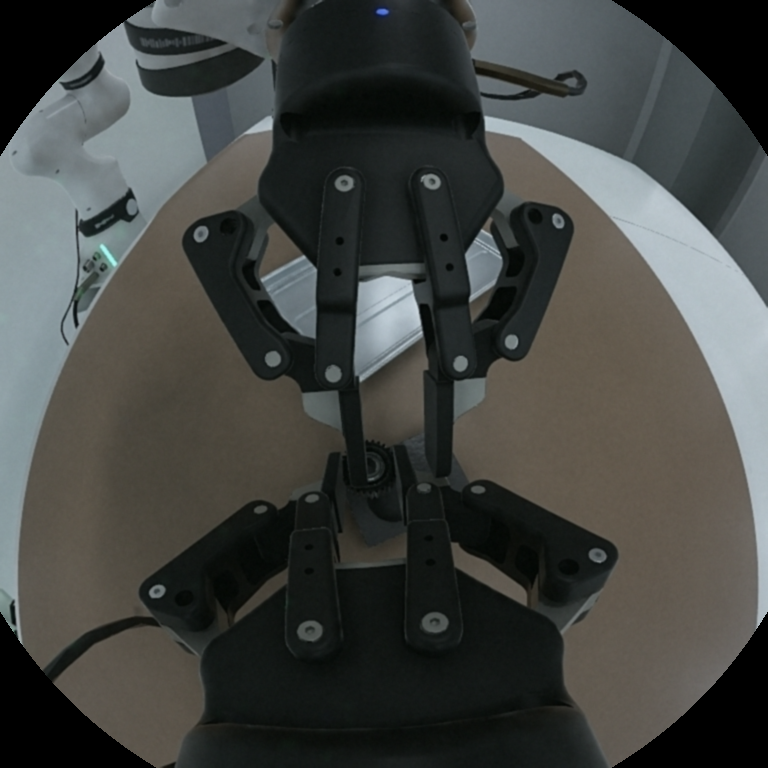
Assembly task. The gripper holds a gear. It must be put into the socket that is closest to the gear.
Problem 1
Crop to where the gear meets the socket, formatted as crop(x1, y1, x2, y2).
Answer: crop(280, 400, 470, 590)
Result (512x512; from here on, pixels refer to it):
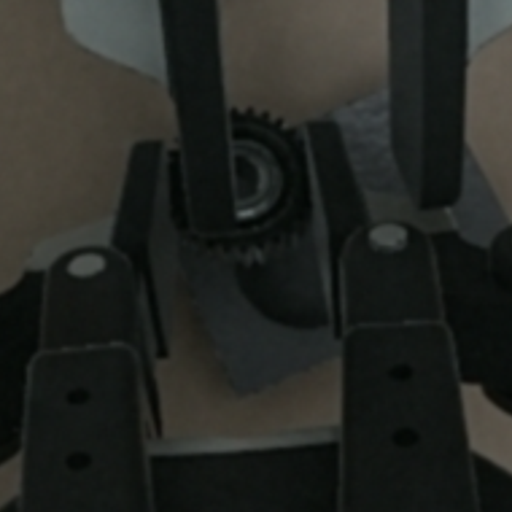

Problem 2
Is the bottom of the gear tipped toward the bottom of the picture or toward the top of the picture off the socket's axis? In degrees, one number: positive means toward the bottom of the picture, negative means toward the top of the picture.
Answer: +5

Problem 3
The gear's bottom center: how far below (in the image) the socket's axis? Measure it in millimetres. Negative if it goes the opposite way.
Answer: -9

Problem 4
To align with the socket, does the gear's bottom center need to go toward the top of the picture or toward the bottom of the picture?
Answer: down

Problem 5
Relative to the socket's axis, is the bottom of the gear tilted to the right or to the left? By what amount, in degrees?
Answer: right, 2 deg

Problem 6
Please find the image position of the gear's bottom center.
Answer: [242, 197]

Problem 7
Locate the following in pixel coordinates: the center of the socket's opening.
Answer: [306, 256]

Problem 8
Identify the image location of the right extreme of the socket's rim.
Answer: [379, 255]

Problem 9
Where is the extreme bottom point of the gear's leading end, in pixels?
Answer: [241, 269]

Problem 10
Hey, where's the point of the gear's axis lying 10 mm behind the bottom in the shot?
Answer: [239, 181]

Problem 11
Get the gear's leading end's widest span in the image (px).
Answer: 148 px

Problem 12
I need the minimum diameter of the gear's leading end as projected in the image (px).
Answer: 139 px

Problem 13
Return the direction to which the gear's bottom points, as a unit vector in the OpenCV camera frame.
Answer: [0.02, 0.56, 0.83]

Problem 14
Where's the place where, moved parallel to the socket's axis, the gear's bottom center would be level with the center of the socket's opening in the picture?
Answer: [244, 212]

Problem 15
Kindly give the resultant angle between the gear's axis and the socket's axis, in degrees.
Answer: 5 deg

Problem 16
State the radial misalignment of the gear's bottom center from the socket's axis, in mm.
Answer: 16 mm
